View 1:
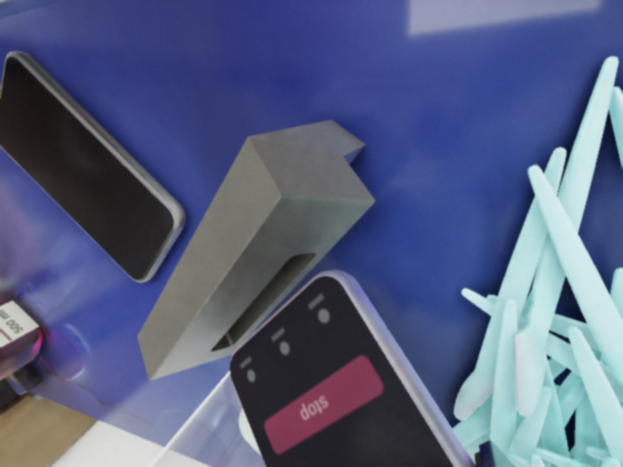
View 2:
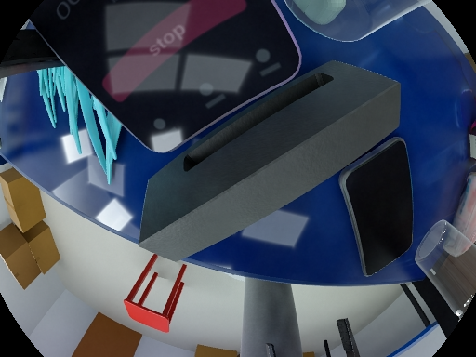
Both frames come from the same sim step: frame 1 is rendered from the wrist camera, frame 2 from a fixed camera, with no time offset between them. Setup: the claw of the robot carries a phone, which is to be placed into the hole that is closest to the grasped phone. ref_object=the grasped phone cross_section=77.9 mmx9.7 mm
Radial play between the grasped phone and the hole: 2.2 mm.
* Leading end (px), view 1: (277, 314)
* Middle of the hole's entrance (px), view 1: (257, 308)
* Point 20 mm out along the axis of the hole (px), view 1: (276, 349)
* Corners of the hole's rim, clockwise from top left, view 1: (292, 255), (318, 252), (233, 345), (208, 352)
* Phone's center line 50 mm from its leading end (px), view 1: (337, 434)
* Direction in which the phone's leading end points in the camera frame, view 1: [-0.48, -0.77, 0.43]
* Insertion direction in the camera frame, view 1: [-0.46, -0.78, 0.43]
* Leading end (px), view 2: (226, 112)
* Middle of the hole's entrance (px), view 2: (256, 115)
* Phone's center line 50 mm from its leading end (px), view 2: (152, 19)
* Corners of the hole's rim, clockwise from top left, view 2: (183, 157), (318, 72), (336, 78), (183, 174)
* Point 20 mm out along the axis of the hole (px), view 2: (233, 78)
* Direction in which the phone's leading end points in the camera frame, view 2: [0.51, 0.57, 0.64]
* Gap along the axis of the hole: 8.6 mm
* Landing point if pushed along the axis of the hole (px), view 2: (237, 127)
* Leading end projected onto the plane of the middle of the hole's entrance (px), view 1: (268, 296)

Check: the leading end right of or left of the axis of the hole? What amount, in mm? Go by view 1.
Right, 6.6 mm

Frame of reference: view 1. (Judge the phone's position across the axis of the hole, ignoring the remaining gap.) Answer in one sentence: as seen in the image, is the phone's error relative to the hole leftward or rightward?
Its error is rightward.

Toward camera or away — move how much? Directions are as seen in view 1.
7.6 mm away from the camera.

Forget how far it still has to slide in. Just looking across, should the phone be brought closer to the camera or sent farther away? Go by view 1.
farther away

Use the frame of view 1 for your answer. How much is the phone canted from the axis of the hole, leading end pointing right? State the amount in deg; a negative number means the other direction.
-0.9

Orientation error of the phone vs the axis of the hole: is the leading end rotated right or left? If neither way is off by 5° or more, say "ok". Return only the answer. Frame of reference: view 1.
ok

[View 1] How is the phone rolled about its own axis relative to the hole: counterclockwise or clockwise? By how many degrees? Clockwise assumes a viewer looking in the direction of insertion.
Clockwise, 7.8°

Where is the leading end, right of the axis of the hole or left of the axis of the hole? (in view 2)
Left

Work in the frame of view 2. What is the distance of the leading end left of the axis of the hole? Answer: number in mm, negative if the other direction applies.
10.1
